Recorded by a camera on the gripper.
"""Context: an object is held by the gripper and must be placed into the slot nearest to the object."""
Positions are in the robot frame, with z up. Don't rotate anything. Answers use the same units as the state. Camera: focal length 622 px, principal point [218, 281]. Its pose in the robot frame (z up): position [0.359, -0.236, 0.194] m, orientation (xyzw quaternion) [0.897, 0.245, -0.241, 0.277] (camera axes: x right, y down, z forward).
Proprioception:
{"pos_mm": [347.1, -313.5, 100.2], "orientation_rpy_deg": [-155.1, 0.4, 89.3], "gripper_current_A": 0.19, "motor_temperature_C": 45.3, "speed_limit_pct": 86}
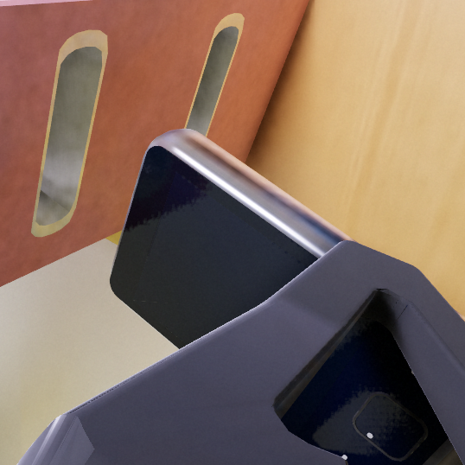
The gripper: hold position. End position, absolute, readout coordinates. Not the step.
[347.1, -313.5, 100.2]

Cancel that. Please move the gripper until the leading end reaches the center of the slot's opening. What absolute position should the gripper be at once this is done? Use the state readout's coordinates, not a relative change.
[322.6, -312.8, 97.4]
